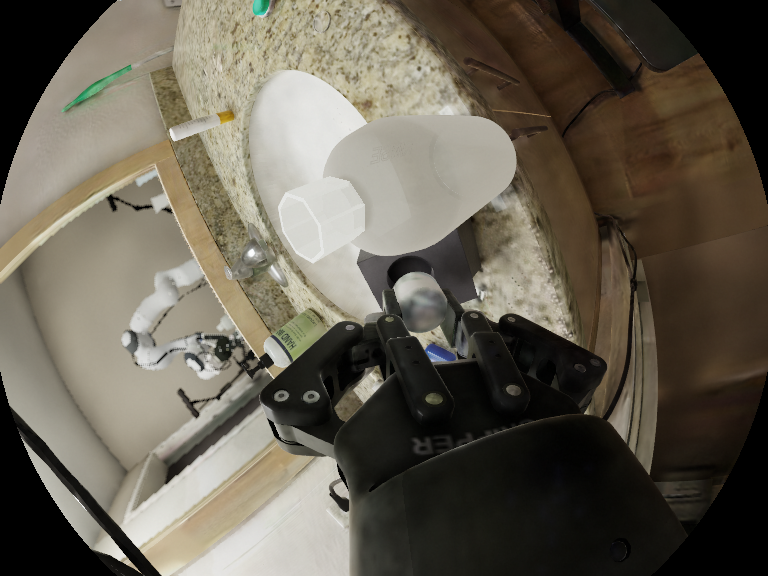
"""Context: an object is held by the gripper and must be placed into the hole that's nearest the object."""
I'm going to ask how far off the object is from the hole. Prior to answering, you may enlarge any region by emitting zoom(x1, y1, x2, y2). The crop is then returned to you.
zoom(360, 250, 470, 360)
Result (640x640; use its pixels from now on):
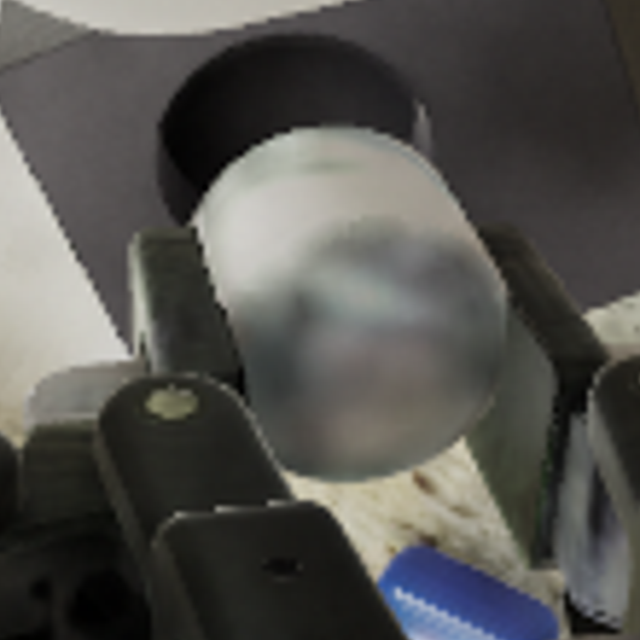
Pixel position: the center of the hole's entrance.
(293, 159)
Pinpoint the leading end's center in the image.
(324, 257)
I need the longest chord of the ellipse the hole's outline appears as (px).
277
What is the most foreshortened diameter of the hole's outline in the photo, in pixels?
243
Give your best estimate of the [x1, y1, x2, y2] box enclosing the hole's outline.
[154, 32, 431, 276]
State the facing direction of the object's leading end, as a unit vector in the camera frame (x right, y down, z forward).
[-0.08, -0.43, 0.90]
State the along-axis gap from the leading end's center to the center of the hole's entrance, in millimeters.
20.4
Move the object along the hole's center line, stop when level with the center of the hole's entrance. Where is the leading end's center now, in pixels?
(312, 166)
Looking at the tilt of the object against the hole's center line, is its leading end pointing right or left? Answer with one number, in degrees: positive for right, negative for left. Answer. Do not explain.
-7
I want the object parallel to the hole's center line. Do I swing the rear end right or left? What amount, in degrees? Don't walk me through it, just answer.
7° left
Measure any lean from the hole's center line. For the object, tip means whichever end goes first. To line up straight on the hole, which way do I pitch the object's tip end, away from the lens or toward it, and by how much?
Toward the lens, 4°
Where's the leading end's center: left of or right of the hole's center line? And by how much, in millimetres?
2.2 mm right
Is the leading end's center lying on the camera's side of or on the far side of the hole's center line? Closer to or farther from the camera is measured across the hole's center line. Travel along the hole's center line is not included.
Far side
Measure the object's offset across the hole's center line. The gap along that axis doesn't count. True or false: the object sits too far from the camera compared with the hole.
True
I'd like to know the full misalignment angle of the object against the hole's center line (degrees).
8
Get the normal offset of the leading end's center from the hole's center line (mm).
2.5
